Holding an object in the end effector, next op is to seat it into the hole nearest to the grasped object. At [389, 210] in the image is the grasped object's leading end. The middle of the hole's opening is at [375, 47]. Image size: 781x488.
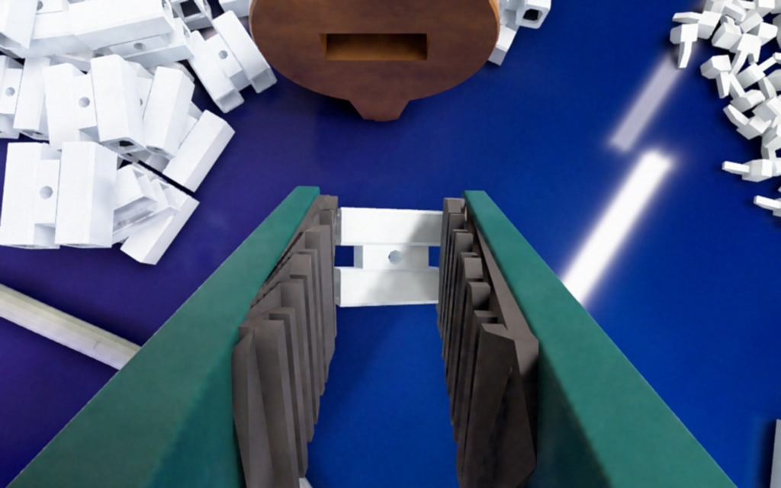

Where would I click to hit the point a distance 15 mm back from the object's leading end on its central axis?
[388, 289]

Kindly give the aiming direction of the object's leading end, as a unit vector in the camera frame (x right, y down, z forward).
[0.01, -1.00, 0.00]

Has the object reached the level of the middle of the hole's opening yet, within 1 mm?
No

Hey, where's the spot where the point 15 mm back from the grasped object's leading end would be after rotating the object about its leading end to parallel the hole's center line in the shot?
[389, 290]

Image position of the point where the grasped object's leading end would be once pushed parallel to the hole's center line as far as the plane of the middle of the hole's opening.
[390, 47]

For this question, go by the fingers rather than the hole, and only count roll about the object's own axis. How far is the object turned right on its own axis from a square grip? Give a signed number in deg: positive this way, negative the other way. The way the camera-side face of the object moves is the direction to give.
17.8

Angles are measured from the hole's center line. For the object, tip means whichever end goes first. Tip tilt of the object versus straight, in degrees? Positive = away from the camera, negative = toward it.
-7.7°

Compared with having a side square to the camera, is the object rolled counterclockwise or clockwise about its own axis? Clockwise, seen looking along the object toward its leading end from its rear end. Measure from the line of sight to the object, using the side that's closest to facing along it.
Clockwise

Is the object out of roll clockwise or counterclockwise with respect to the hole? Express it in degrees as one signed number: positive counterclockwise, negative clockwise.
-18.3

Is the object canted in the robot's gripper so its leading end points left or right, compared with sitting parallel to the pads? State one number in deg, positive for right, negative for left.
-1.0
